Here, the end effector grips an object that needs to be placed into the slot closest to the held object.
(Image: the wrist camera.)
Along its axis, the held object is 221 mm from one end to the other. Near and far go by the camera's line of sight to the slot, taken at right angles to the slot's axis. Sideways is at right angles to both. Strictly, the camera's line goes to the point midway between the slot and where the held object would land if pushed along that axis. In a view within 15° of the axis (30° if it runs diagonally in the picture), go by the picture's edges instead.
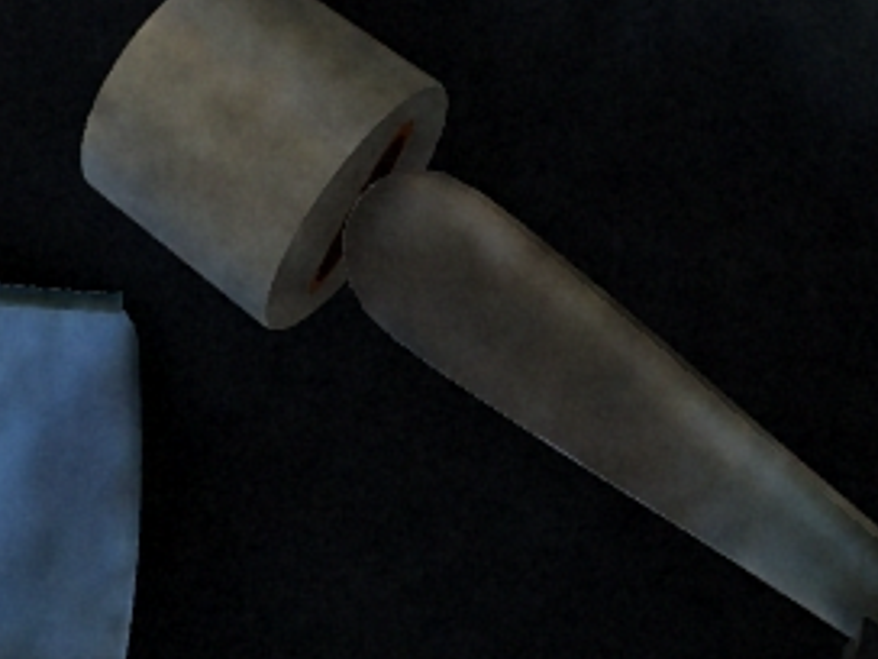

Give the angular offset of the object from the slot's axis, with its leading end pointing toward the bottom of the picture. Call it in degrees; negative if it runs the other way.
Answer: 0
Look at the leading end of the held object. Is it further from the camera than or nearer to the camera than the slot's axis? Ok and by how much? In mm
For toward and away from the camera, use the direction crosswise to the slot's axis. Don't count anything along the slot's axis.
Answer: 5.2 mm nearer
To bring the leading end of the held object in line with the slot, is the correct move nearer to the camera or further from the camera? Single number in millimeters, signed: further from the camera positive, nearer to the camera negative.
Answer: 5.2
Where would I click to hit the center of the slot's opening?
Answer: (360,208)
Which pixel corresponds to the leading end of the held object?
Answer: (354,205)
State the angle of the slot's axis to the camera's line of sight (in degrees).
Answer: 75
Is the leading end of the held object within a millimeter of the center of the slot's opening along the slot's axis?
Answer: yes
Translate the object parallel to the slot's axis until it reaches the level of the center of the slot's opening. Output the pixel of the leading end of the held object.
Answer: (351,202)
